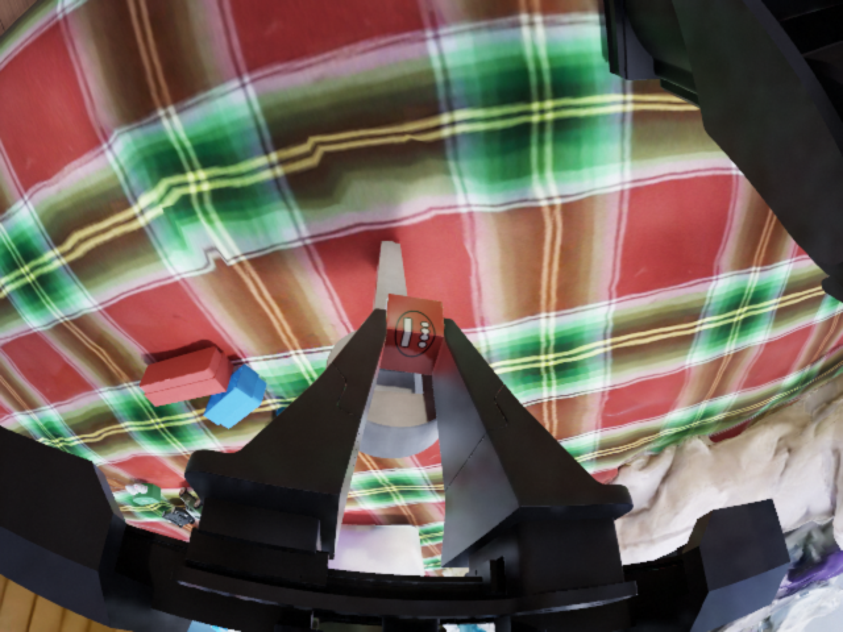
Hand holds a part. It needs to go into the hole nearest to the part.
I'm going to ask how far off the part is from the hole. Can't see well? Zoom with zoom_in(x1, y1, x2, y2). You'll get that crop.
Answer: zoom_in(320, 250, 470, 400)
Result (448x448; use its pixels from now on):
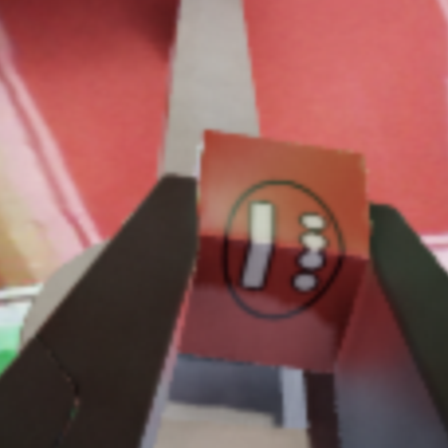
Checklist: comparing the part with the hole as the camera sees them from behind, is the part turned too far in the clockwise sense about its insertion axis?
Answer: Yes
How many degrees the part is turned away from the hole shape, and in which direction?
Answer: 3° clockwise
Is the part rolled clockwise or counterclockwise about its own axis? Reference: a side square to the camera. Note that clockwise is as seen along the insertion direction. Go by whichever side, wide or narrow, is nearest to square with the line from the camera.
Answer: Counterclockwise
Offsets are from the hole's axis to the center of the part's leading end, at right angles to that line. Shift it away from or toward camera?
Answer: Toward
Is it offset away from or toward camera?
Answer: Away
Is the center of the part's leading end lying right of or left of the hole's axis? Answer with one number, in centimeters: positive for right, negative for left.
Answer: 0.23
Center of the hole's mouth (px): [221, 360]
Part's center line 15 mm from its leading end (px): [280, 207]
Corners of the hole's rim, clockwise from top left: [140, 294], [297, 309], [307, 429], [136, 415]
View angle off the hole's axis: 42°
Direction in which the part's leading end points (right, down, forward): [-0.20, 0.75, 0.63]
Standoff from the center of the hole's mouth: 0.50 cm
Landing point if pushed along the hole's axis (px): [247, 339]
